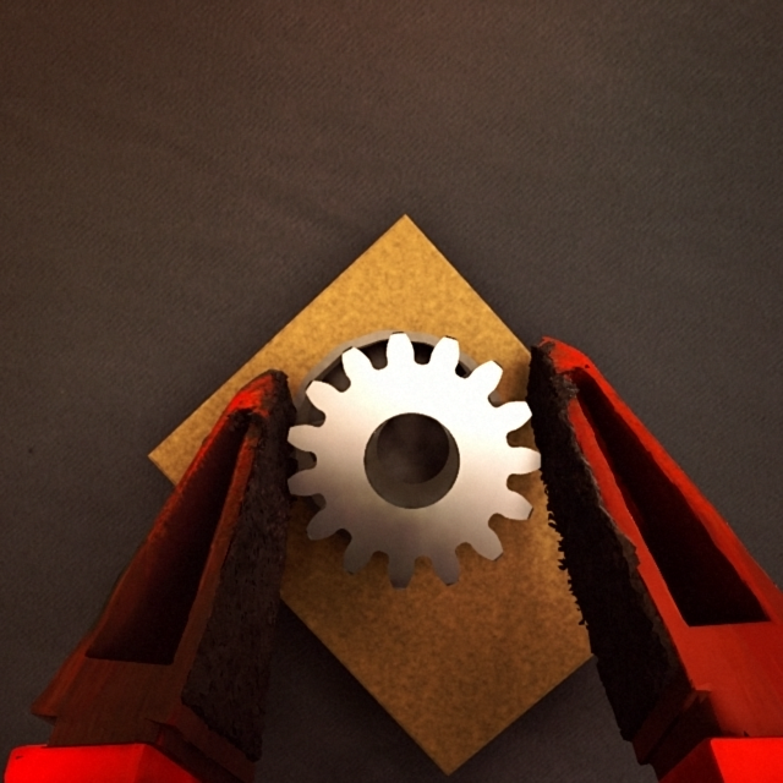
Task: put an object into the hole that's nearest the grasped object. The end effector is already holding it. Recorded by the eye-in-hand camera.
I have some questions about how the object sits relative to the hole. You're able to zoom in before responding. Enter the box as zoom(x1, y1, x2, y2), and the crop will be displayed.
zoom(220, 240, 680, 700)
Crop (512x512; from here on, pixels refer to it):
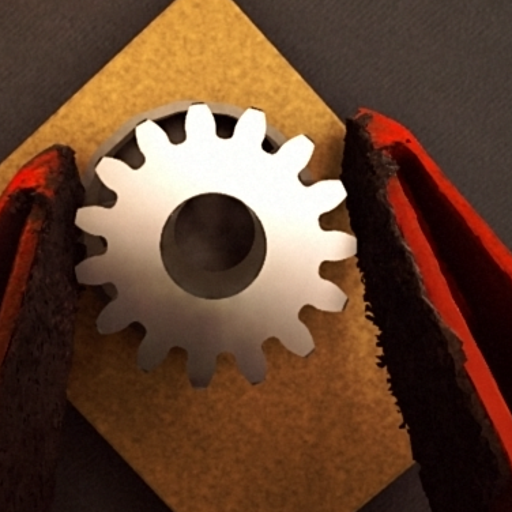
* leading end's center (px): (214, 231)
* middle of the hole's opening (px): (195, 224)
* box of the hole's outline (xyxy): [83, 110, 310, 335]
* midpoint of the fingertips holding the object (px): (209, 176)
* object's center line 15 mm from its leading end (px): (213, 238)
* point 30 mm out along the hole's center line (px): (191, 259)
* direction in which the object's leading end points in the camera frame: [0.05, 0.01, 1.00]
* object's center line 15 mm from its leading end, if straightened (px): (215, 246)
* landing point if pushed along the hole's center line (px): (214, 229)
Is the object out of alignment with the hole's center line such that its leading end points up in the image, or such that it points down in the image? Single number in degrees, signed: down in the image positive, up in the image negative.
5
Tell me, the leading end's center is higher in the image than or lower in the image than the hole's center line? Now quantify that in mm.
0.8 mm lower
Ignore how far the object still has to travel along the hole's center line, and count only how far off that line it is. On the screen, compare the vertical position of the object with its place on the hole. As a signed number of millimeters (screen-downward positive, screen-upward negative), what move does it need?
-0.8 mm
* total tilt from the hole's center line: 5°
